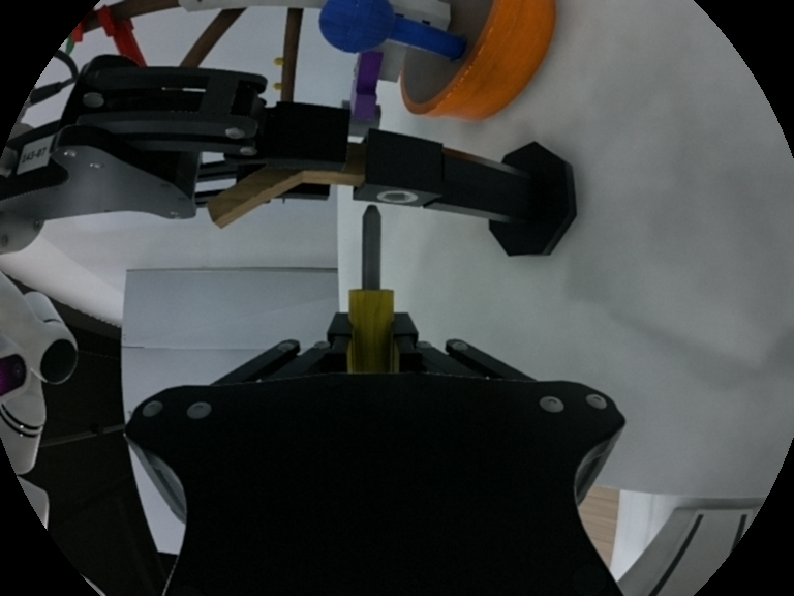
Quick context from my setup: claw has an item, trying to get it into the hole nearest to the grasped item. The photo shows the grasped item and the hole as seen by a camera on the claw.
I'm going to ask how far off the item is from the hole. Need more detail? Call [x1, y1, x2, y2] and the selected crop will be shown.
[300, 150, 450, 300]
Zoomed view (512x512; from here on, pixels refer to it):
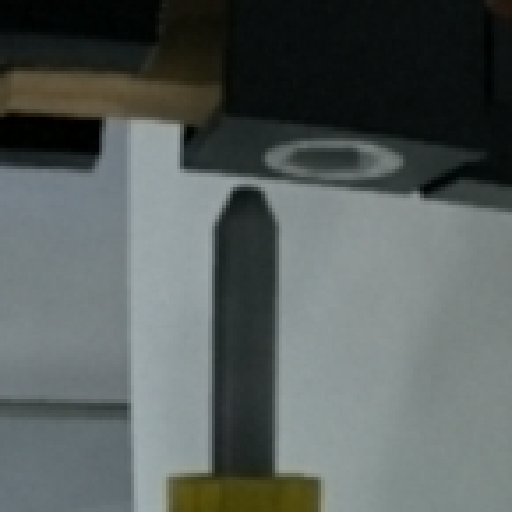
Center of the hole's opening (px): (333, 160)
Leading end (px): (246, 187)
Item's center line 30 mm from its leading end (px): (243, 495)
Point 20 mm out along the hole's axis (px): (328, 353)
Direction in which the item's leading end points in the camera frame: [0.01, -1.00, -0.08]
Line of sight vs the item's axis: 76°
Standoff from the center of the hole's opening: 4.1 mm
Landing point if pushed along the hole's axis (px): (248, 147)
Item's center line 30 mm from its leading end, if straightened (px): (237, 495)

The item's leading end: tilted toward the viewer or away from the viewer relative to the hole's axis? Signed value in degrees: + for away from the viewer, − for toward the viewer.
-1

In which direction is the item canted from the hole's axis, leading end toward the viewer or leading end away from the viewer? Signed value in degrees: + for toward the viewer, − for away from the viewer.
1

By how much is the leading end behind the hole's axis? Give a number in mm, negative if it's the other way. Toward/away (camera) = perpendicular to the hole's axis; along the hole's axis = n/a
-3.6

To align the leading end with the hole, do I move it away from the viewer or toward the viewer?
Away
